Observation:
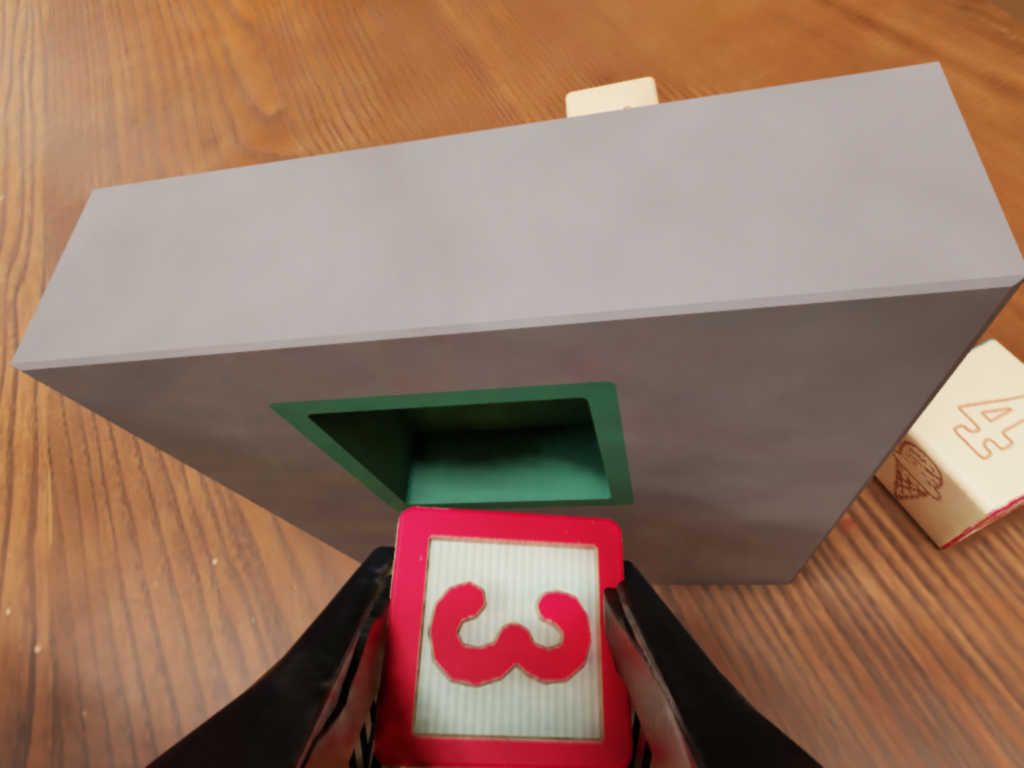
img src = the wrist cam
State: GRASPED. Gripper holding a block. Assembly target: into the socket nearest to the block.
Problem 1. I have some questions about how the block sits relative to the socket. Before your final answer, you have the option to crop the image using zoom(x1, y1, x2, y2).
zoom(160, 238, 690, 768)
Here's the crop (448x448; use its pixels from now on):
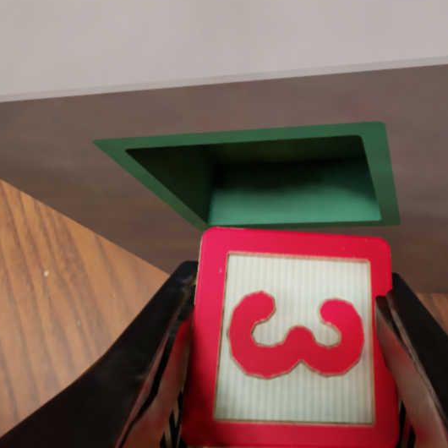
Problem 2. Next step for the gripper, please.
Twist the block 19° counterclockwise, as seen from its rear end. Move the block 4 mm left and 11 mm toward the camera. Then slide it straight in.
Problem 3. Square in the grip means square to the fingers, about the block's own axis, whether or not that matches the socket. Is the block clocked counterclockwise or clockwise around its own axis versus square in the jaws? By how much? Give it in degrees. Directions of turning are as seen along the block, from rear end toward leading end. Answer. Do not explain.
Clockwise, 6°
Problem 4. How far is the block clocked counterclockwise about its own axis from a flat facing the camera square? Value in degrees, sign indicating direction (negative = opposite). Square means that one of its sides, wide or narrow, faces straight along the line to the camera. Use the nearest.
-6
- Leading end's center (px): (288, 254)
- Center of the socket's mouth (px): (269, 189)
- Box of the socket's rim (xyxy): [122, 134, 382, 225]
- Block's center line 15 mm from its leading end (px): (284, 343)
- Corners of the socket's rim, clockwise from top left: (122, 149), (360, 134), (382, 220), (208, 225)
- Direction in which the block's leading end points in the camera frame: [0.03, -0.88, 0.47]
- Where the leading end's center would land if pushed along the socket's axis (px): (290, 212)
